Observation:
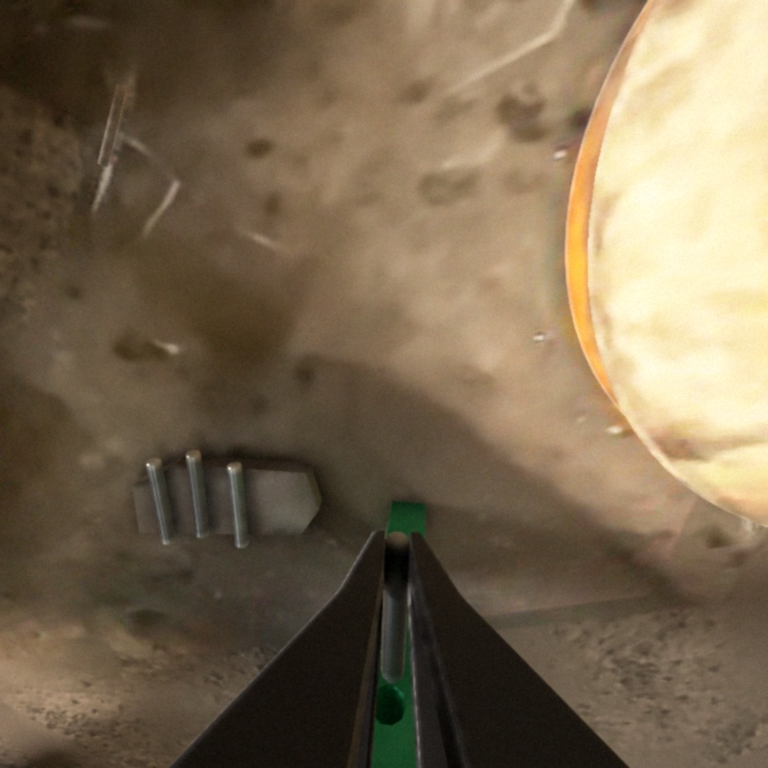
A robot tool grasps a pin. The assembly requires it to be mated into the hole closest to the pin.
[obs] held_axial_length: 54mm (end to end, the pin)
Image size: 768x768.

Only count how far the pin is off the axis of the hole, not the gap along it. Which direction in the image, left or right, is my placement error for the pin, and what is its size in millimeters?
Right, 0.9 mm

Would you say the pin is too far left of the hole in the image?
No

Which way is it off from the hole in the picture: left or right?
Right

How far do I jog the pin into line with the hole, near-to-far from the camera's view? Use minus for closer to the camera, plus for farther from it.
-3.1 mm

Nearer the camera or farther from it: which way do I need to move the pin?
Nearer the camera.

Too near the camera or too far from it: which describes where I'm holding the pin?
Too far from it.
